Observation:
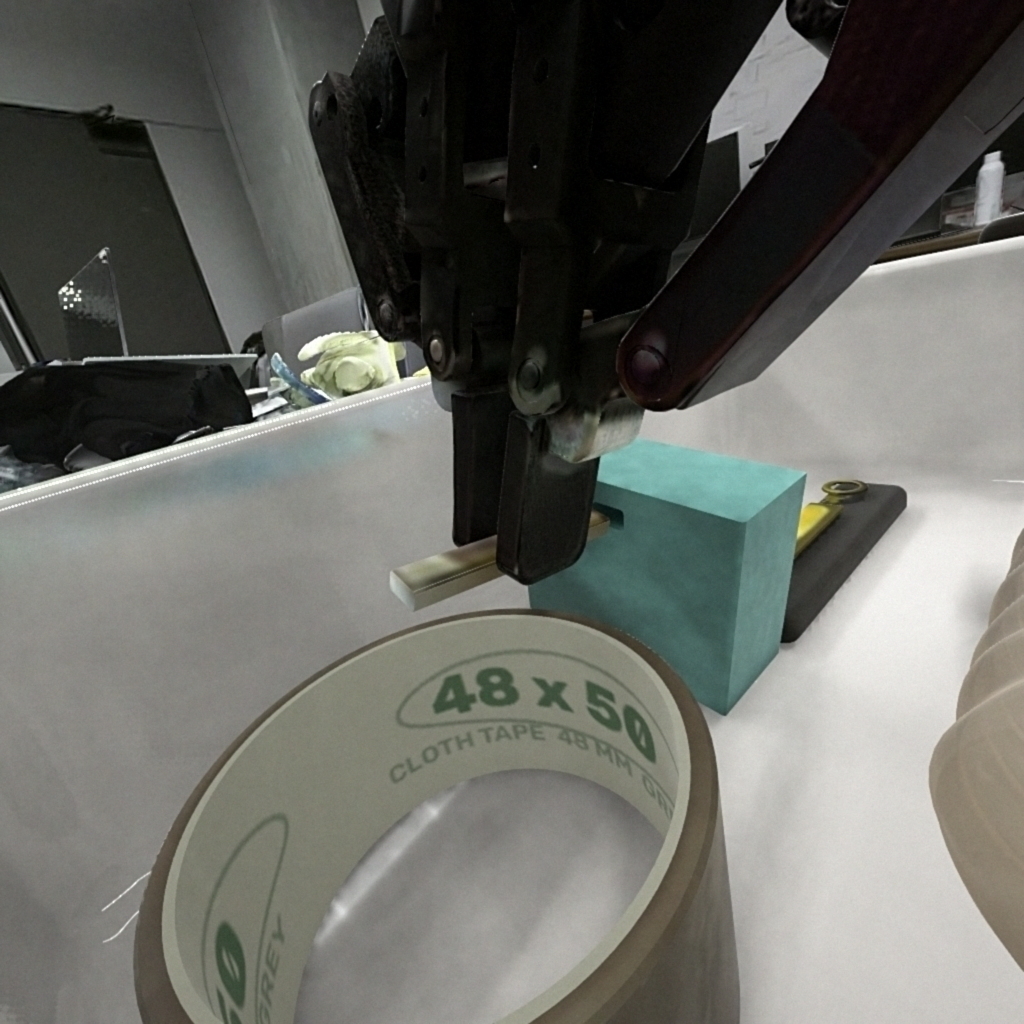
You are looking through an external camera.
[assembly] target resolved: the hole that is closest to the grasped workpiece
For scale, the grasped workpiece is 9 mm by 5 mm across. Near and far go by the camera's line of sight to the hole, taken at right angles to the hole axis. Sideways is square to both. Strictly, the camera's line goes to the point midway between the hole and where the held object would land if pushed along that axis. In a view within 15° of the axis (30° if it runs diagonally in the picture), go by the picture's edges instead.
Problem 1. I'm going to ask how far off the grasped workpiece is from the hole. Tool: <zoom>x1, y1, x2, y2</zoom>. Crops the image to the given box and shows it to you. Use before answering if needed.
<zoom>560, 460, 660, 560</zoom>
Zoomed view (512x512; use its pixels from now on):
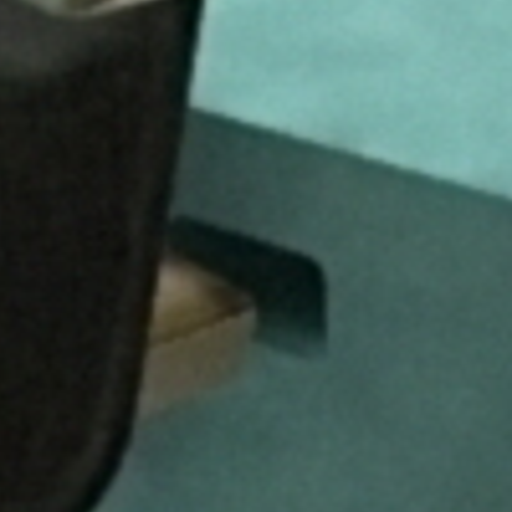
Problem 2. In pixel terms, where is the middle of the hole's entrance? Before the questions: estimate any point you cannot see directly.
(246, 288)
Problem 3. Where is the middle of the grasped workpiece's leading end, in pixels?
(185, 303)
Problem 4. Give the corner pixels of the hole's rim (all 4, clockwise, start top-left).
(168, 210), (326, 261), (327, 368), (172, 312)
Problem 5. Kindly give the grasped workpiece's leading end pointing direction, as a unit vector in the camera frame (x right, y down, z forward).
[0.73, -0.22, 0.64]
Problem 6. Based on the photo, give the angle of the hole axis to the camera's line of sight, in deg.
46
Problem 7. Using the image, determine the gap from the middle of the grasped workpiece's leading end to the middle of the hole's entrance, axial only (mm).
5.5
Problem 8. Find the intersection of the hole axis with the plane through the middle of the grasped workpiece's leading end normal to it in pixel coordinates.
(180, 328)
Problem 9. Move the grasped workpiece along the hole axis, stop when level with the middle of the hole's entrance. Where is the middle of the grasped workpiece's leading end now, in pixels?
(251, 263)
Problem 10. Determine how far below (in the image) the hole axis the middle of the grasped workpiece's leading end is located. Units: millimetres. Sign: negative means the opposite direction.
-1.0
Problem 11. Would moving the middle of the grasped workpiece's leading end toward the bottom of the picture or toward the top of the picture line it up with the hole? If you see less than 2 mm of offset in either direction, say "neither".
neither
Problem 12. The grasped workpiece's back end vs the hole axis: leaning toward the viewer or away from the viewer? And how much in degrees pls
7° toward
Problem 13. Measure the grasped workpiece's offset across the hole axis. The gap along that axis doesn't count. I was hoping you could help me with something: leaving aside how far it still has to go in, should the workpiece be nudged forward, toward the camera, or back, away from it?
back
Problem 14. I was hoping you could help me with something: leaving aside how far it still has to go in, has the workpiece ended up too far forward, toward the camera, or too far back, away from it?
forward
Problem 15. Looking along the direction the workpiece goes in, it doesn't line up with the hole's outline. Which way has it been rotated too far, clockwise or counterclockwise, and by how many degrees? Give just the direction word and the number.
clockwise 11
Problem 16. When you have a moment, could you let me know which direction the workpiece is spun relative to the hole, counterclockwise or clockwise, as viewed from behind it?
Clockwise
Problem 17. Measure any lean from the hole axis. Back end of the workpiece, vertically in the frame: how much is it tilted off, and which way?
7°, up
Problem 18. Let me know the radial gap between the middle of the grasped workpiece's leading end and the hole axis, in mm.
1.6
